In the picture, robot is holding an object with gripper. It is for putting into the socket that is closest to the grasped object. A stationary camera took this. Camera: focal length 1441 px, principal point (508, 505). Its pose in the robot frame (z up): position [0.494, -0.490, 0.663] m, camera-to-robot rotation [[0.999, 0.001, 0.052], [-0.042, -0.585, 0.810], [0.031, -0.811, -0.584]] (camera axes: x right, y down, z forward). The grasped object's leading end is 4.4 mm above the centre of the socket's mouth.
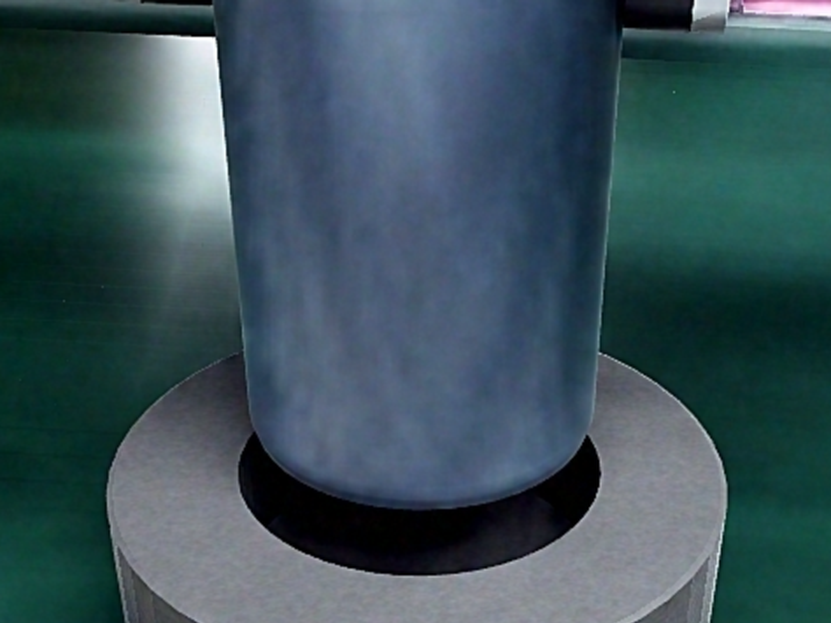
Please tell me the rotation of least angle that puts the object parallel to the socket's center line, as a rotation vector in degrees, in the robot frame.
[0, 0, 0]
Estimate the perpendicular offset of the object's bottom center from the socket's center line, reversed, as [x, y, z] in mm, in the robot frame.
[-0.4, -7.6, 0.0]
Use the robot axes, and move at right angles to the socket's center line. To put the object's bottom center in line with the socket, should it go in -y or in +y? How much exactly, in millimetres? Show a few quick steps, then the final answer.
Move right ≈ -0.5 mm, along [1.00, 0.01, 0.00]
Move away from the camera ≈ -7.6 mm, along [-0.01, 1.00, 0.00]
y: -0.5 × 0.01 + -7.6 × 1.0 = -7.6 mm
Answer: 7.6 mm -y
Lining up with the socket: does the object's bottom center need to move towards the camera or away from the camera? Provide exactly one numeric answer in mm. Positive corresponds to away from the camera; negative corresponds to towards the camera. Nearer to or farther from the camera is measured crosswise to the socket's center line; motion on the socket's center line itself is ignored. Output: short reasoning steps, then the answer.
Bottom at (422, 418), socket at (420, 463)
Gap along the axis ≈ 4.4 mm
Pushed straight in, it lands at (423, 439)
Its miss has a component of 23.9 px away from the camera
Scale that way ≈ 3.17 px/mm
Offset = 23.9 / 3.17 = 7.5 mm
Answer: -7.5
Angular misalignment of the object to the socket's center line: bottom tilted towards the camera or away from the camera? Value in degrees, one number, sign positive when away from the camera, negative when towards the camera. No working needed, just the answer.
0
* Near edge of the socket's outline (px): (421, 576)
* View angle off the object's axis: 57 deg
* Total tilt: 0 deg
